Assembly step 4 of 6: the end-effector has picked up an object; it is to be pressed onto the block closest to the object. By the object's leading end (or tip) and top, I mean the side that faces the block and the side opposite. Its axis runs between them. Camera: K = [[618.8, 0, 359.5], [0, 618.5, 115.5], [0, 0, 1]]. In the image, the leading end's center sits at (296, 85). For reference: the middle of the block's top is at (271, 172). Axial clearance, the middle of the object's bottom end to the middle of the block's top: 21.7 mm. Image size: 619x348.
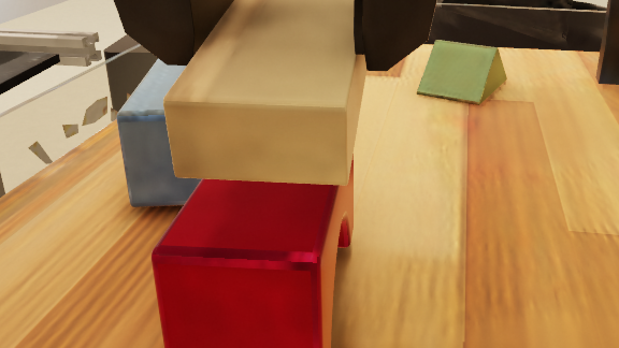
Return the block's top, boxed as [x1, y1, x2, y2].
[145, 117, 354, 260]

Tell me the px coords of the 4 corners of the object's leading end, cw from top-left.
(263, 21), (374, 24), (347, 188), (174, 180)

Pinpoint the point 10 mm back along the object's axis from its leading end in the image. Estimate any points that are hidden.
(292, 35)

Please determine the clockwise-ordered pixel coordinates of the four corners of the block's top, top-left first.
(240, 117), (354, 121), (320, 260), (145, 251)

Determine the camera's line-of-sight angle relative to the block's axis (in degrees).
64

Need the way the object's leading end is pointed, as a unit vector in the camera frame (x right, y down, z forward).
[0.01, 0.85, 0.52]

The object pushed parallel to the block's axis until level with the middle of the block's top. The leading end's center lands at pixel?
(300, 189)

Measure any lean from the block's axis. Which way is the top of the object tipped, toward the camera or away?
toward

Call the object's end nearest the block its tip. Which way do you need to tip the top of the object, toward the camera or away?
away

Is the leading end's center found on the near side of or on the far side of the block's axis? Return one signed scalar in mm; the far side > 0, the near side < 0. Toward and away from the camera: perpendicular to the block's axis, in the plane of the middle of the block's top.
-8

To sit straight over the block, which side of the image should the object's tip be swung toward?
Left

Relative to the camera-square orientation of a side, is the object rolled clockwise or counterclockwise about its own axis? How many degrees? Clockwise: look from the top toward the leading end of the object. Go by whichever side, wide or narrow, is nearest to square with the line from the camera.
12° clockwise
